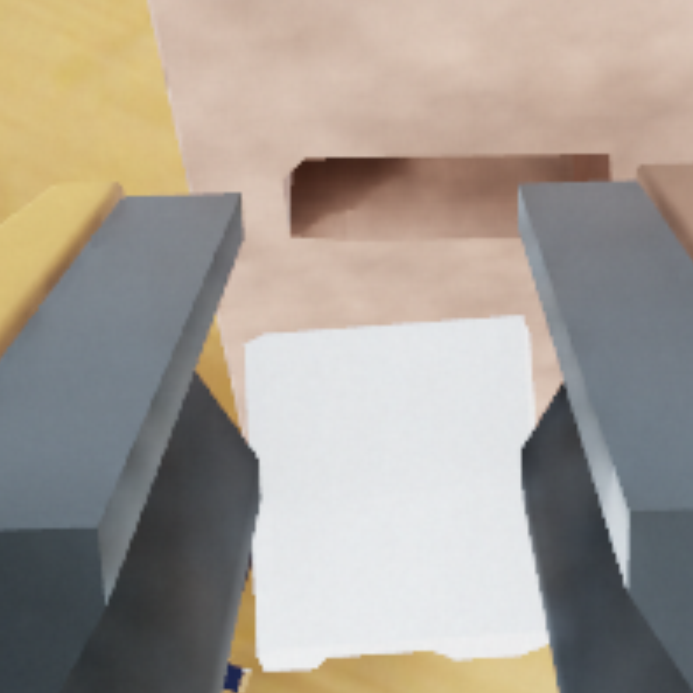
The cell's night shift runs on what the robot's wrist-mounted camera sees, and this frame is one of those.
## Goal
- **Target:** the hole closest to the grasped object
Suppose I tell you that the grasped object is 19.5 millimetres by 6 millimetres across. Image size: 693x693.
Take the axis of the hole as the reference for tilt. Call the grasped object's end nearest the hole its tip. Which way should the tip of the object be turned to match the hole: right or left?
Right

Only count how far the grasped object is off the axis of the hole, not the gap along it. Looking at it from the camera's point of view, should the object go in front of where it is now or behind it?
behind

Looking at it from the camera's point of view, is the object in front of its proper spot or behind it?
front

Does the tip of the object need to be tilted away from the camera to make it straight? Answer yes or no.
yes

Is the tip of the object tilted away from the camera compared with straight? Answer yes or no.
no

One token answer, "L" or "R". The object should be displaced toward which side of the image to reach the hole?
R
